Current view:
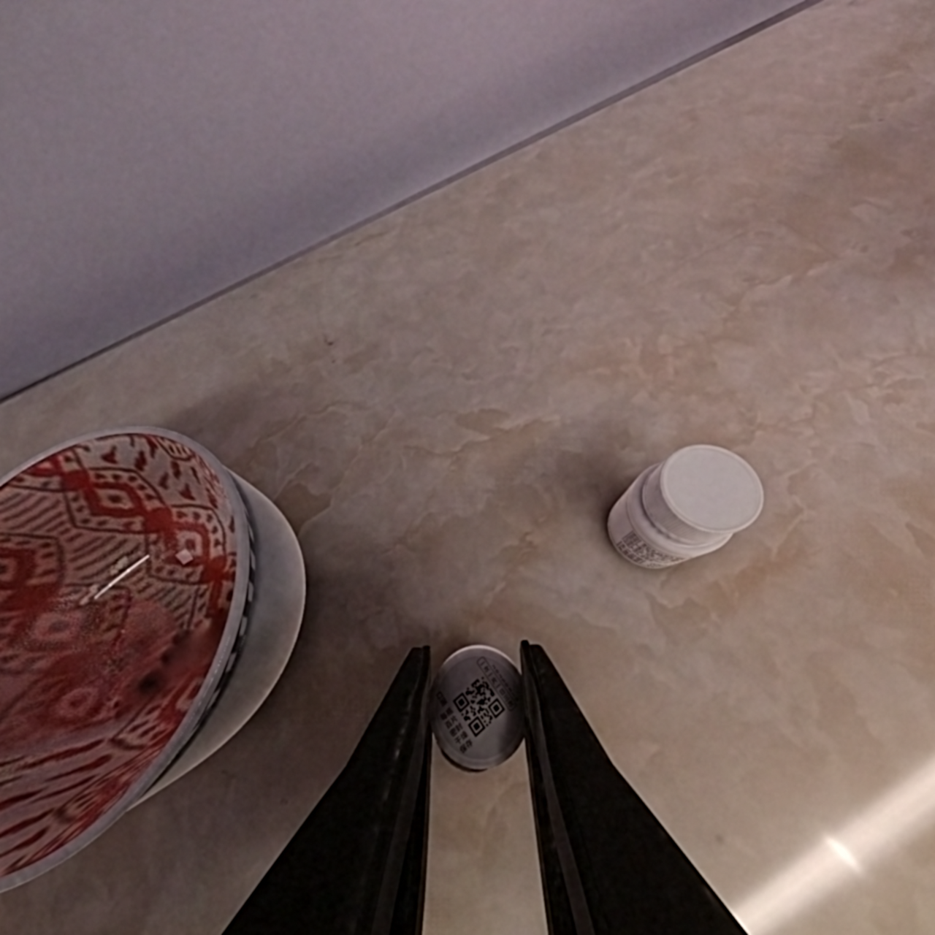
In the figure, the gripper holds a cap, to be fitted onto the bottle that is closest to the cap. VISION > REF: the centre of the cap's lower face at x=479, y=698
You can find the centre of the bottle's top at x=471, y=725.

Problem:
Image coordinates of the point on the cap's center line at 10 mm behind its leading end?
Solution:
x=478, y=704
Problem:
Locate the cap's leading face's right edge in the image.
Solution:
x=527, y=699
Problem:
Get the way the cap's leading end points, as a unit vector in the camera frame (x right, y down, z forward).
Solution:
[0.04, 0.44, 0.90]
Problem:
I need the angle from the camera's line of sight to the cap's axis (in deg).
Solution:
6.9°
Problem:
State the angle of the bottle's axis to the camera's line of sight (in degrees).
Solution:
15.2°
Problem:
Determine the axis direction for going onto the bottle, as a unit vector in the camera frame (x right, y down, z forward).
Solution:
[0.14, 0.38, 0.91]
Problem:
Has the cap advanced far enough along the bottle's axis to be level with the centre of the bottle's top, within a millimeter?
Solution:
No
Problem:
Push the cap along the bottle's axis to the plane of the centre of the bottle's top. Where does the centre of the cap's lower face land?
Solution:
x=481, y=693
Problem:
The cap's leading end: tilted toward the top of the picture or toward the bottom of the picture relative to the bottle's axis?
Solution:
Down
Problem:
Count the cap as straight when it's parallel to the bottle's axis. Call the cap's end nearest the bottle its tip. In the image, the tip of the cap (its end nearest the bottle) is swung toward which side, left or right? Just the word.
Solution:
left
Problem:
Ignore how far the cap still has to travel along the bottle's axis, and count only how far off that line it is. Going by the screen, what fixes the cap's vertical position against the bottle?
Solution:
Bring it lower
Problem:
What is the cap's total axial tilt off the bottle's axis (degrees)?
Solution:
6.4°
